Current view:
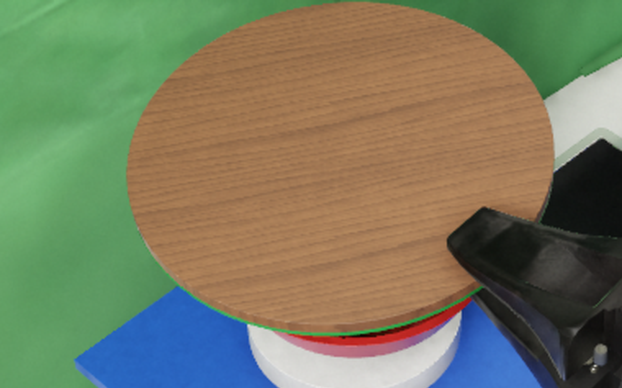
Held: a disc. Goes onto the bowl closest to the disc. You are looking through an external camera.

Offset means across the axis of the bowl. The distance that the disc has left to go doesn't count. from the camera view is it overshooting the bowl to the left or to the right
to the left
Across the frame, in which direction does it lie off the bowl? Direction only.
left
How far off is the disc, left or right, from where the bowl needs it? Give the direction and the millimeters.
4.4 mm left
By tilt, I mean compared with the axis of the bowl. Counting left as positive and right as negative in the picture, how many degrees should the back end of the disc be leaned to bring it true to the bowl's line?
-3.3°
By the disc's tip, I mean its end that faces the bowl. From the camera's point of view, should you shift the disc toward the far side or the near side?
The near side
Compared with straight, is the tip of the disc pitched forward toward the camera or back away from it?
The tip is pitched back away from the camera.
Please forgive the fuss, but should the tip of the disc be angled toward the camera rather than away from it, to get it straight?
Yes
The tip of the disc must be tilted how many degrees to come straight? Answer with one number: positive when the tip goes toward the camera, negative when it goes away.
+4.2°
